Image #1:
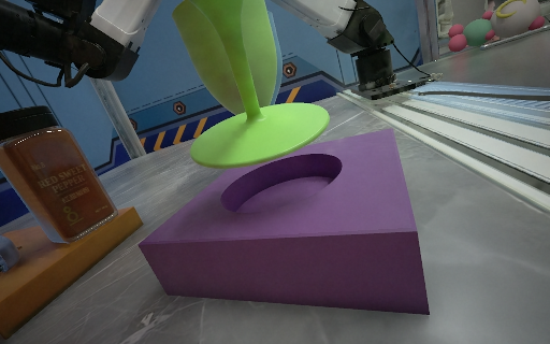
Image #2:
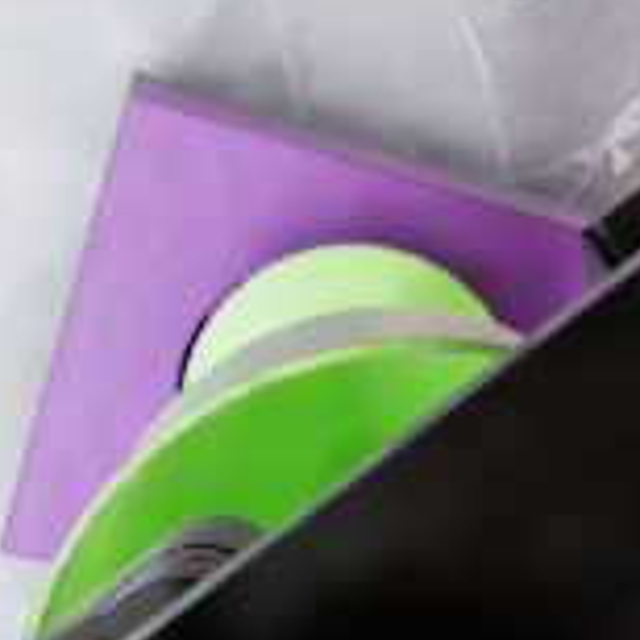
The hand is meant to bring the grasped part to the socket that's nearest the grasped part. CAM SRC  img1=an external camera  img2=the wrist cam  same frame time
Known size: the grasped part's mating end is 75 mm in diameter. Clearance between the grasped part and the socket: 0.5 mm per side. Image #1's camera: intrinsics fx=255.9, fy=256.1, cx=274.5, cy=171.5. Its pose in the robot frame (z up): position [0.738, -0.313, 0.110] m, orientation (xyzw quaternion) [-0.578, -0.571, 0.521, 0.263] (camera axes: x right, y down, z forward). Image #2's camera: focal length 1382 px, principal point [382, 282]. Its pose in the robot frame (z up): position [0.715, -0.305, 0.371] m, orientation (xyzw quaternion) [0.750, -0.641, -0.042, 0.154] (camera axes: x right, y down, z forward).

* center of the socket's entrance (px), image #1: [279, 178]
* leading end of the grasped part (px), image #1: [259, 131]
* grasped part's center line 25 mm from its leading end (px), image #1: [245, 84]
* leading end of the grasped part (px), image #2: [352, 412]
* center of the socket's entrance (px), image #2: [331, 399]
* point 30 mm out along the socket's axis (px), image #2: [345, 448]
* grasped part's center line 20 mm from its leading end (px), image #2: [356, 432]
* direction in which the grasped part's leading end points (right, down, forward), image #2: [-0.06, -0.11, 0.99]
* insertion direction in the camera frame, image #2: [-0.14, -0.29, 0.95]
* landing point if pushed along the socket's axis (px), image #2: [336, 362]
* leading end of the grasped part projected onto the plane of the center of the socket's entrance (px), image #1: [277, 184]
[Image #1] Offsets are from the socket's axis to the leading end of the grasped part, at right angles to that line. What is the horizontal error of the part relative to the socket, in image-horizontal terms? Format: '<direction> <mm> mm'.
left 3 mm
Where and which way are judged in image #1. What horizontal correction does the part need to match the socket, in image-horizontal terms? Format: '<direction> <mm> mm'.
right 3 mm
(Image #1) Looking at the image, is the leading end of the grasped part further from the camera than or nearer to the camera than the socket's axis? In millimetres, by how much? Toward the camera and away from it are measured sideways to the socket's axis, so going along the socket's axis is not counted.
9 mm nearer
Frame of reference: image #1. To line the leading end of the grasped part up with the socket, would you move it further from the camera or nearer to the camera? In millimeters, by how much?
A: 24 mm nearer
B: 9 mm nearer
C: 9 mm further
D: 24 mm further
C
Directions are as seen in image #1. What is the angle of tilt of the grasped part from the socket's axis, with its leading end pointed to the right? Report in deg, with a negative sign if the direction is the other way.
-3
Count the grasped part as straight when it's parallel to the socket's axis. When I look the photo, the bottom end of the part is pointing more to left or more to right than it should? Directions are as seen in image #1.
left
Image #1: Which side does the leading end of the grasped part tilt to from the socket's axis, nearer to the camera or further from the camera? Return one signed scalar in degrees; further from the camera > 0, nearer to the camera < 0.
11
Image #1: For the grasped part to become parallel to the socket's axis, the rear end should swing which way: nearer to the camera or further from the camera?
further
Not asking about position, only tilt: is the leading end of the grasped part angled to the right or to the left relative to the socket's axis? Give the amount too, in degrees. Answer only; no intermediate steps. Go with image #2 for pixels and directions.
1° right
